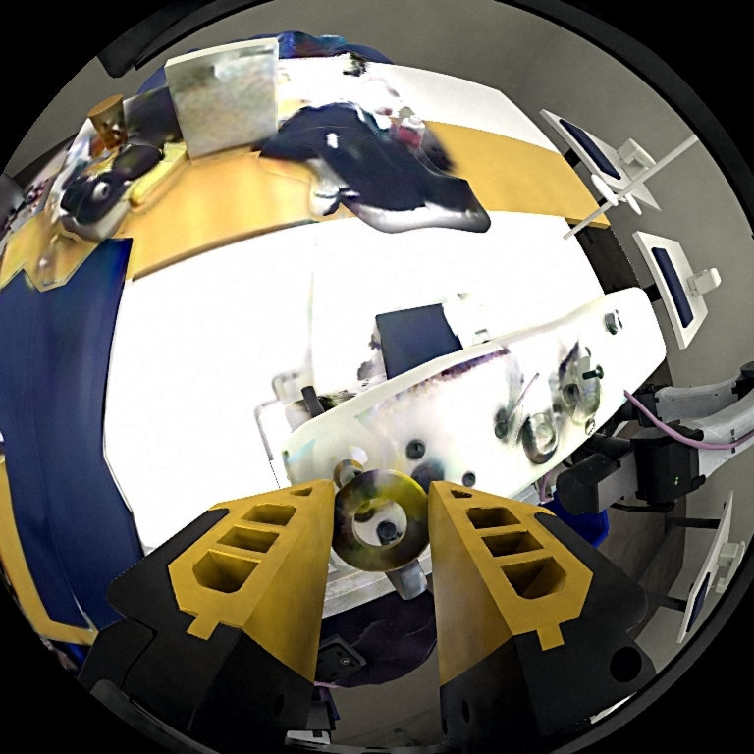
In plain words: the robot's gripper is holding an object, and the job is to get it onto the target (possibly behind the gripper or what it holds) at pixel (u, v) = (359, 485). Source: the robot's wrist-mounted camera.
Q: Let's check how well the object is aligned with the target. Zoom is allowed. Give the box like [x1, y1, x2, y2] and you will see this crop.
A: [310, 450, 470, 610]
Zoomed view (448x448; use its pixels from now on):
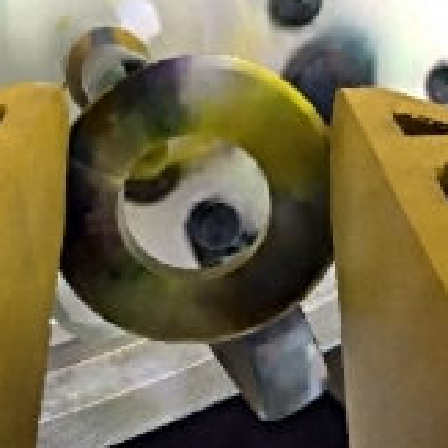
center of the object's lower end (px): [192, 198]
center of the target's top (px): [137, 99]
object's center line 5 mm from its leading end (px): [192, 208]
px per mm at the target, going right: 7.1
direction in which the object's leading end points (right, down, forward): [0.03, 0.26, 0.97]

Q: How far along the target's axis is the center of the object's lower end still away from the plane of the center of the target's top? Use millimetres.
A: Unclear from nearly end-on: about 6 to 19 mm. A look from the side would help.
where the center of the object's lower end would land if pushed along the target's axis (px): [163, 168]
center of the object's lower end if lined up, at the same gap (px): [162, 121]

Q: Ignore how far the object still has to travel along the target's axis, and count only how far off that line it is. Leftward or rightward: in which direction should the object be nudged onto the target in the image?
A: Leftward

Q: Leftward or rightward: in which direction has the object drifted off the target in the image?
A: Rightward

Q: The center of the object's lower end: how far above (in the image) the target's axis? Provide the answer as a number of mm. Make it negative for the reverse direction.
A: -10

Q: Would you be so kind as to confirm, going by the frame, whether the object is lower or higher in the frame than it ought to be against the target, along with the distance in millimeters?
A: Lower, 10 mm
